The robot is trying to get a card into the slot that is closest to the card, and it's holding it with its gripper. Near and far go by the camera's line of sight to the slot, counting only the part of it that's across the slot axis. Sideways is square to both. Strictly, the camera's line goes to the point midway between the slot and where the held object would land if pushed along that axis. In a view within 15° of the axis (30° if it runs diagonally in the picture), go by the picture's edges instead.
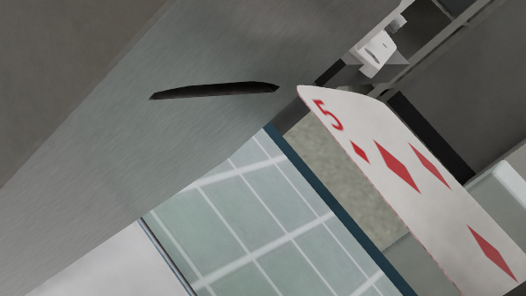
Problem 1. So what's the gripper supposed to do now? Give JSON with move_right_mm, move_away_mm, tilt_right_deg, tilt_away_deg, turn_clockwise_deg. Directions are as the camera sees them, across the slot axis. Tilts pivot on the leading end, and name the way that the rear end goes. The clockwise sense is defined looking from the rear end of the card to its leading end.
{"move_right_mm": -17.4, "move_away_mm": -23.3, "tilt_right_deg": 0, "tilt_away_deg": 7, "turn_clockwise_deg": 0}

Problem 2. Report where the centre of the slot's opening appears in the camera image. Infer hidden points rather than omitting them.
(227, 88)

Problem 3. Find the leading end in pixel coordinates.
(346, 93)

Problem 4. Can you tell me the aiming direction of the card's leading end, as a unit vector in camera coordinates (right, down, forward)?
[-0.50, -0.76, 0.42]

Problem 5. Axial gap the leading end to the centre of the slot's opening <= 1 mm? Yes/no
No

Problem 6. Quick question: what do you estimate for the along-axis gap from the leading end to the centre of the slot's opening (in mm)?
11.3 mm

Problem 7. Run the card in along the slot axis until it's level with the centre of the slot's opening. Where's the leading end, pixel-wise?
(311, 54)

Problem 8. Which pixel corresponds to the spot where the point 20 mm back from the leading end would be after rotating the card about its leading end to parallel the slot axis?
(409, 166)
